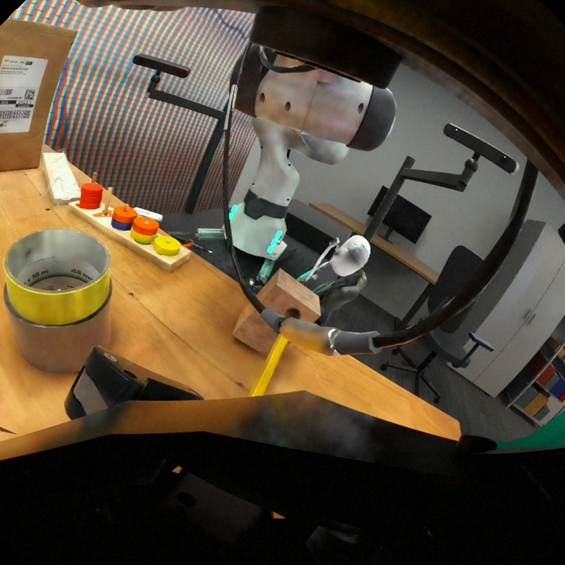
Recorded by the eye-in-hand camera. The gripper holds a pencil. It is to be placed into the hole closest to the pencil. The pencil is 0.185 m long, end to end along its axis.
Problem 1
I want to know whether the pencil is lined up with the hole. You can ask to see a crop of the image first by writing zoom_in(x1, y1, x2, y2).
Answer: zoom_in(240, 260, 340, 360)
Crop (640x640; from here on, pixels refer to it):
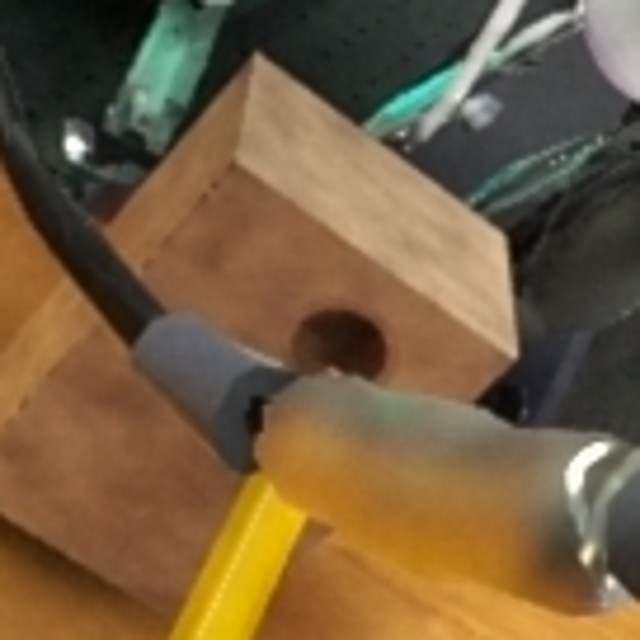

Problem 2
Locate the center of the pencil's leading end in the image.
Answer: (331, 376)

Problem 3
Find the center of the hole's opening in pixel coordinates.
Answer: (339, 349)

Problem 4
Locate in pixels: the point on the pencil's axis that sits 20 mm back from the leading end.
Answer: (285, 475)

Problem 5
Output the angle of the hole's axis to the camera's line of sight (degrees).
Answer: 33

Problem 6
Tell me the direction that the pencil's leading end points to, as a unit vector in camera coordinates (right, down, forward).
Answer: [0.32, -0.55, 0.77]

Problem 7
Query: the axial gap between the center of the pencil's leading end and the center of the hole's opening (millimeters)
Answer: 1

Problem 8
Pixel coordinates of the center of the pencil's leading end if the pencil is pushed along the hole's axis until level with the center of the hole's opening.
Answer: (331, 372)

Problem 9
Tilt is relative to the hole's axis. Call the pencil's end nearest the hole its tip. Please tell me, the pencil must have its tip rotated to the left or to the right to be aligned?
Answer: To the left.

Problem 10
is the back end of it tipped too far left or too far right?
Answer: left

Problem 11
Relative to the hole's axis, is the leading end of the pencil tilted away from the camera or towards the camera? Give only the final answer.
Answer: Towards

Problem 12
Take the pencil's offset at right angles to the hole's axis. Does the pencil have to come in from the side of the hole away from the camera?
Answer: Yes

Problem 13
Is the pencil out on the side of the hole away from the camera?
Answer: Yes
